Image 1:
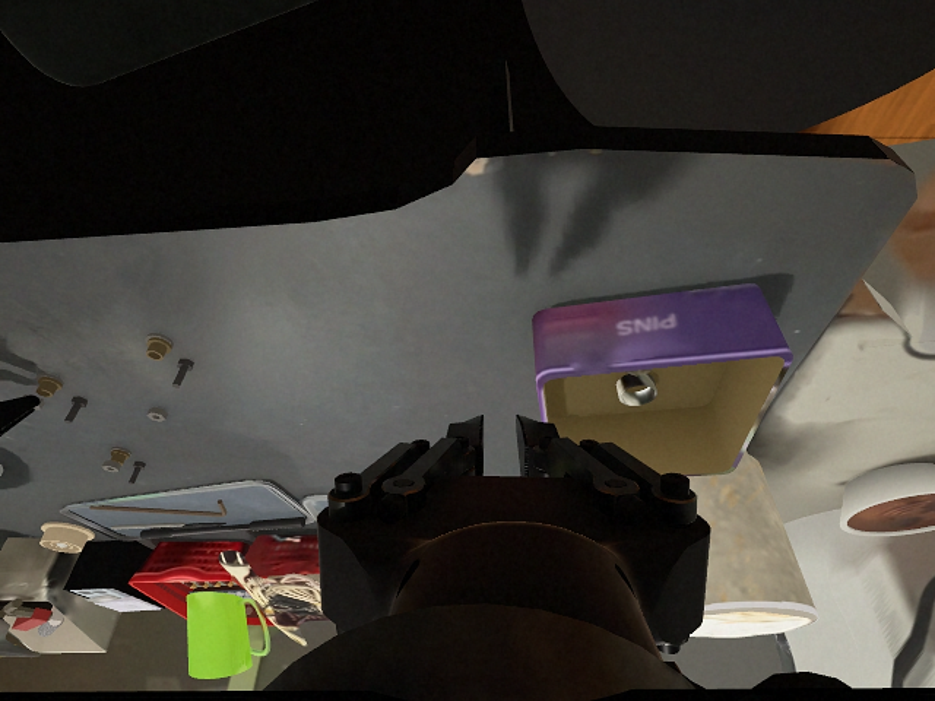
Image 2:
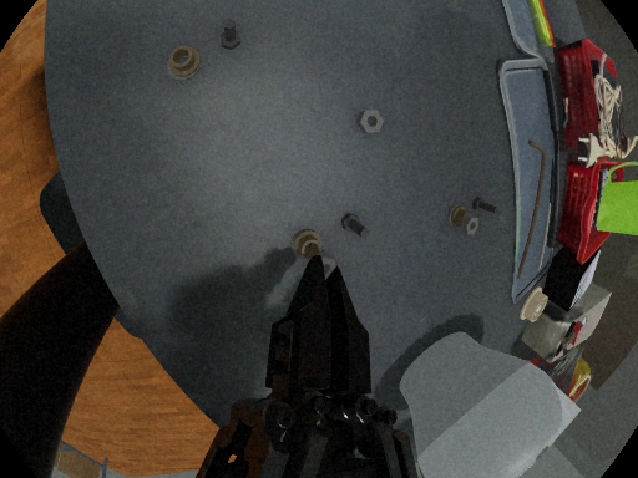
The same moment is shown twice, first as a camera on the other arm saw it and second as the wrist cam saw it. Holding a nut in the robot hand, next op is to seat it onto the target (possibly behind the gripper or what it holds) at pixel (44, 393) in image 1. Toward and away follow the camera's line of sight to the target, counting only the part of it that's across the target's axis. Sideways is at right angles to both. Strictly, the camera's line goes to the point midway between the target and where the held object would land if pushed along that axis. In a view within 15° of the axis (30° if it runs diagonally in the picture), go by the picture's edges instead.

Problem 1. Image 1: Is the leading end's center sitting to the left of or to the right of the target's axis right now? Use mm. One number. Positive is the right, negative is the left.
-2.8

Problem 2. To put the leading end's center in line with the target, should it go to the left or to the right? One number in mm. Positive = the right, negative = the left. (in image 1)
2.8

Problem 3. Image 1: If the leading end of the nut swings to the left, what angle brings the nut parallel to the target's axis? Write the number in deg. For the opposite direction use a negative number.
2.0

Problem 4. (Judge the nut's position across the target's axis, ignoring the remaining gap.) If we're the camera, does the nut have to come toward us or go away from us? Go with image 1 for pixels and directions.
toward us

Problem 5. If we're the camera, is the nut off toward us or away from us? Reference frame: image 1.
away from us
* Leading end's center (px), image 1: (34, 399)
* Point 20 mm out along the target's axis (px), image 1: (28, 418)
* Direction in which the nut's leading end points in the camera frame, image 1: [0.09, -0.78, 0.61]
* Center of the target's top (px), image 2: (311, 249)
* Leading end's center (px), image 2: (321, 263)
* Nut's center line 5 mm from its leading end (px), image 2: (324, 268)
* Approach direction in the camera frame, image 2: [-0.28, -0.35, 0.89]
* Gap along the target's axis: 2.8 mm
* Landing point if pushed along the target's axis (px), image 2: (319, 260)
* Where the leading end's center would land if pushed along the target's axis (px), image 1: (36, 395)
